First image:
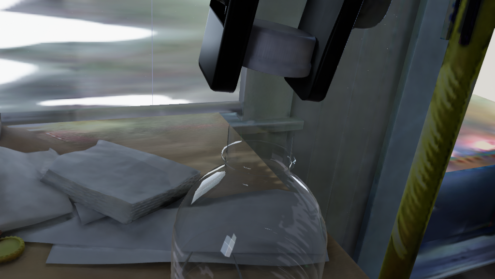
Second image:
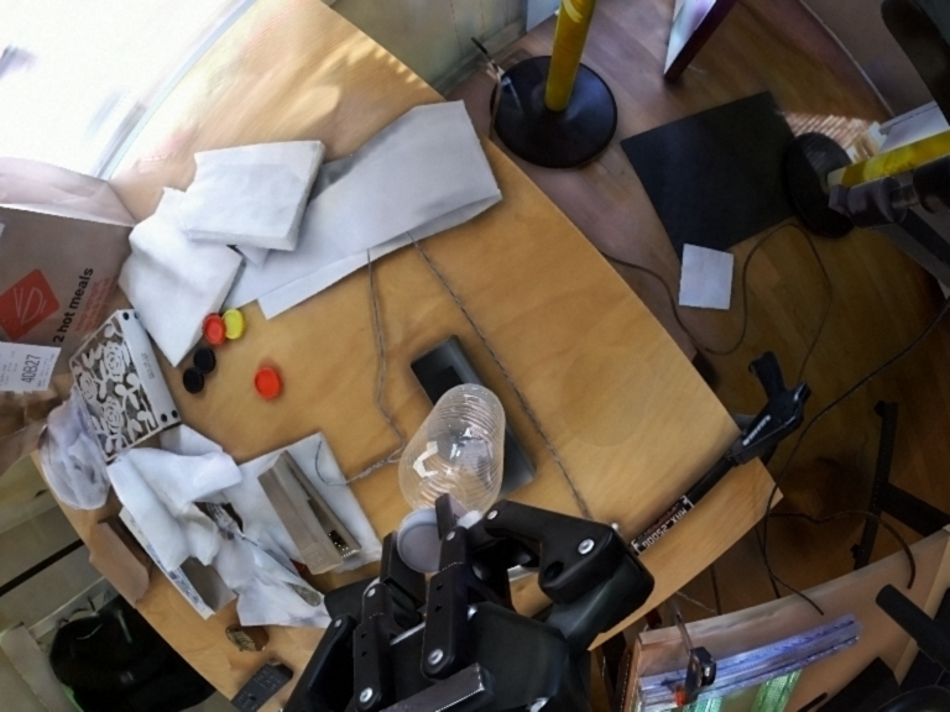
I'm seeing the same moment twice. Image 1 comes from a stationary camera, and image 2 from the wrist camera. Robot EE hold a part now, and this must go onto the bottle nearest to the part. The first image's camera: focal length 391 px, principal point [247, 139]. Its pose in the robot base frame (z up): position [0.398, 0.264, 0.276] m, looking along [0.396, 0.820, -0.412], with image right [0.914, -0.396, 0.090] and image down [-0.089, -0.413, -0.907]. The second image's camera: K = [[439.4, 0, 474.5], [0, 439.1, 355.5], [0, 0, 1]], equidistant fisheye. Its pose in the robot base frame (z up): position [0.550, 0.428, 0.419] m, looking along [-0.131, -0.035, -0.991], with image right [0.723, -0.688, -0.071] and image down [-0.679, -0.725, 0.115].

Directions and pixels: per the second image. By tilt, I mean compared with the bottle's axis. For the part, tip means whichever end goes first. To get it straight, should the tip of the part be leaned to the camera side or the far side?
Lean it 6° to the camera side.
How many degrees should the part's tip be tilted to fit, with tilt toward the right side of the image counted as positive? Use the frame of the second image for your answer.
5°
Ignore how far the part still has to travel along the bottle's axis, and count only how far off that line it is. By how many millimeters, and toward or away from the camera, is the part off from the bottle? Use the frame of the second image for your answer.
2 mm away from the camera.
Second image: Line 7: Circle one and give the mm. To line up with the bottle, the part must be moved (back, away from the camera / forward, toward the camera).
Forward, toward the camera, 2 mm
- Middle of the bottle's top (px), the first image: [258, 153]
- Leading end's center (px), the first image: [266, 64]
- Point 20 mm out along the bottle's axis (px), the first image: [264, 102]
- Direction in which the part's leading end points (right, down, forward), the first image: [-0.21, 0.90, 0.38]
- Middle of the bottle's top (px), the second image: [440, 500]
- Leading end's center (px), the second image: [429, 535]
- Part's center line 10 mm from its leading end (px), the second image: [428, 545]
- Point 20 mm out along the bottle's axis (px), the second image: [434, 517]
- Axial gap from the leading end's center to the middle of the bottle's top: 34 mm
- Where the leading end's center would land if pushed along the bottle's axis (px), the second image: [440, 503]
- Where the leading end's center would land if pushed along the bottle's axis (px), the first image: [256, 156]
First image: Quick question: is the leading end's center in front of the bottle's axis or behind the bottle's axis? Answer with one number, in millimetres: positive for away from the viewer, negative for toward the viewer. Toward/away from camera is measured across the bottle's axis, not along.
-2
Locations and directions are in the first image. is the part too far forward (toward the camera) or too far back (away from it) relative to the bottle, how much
too far forward, 2 mm
